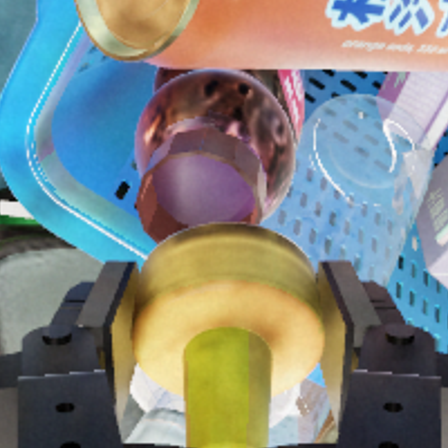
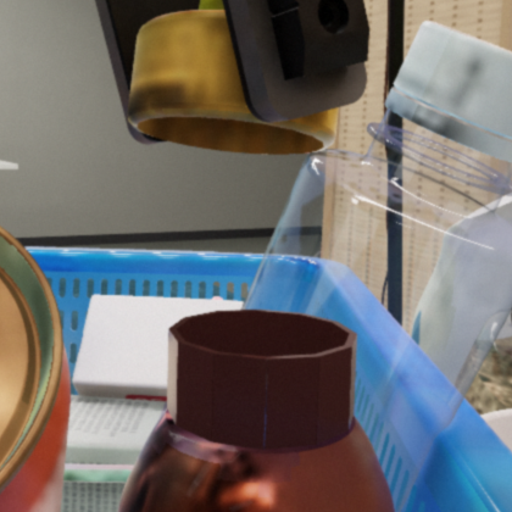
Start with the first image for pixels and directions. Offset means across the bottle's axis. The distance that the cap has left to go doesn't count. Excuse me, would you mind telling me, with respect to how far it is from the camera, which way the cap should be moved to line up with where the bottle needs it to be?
Farther from the camera

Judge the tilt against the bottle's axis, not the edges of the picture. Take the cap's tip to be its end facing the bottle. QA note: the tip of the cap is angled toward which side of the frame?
Left

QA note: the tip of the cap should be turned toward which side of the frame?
Right

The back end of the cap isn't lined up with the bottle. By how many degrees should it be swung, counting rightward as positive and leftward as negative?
-8°

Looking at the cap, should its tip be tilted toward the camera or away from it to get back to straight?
away

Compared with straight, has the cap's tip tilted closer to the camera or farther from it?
Closer to the camera.

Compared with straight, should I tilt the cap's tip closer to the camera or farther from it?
Farther from the camera.

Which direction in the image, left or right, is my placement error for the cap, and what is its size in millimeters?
Right, 11.5 mm

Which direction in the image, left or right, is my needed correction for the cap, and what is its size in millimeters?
Left, 11.5 mm
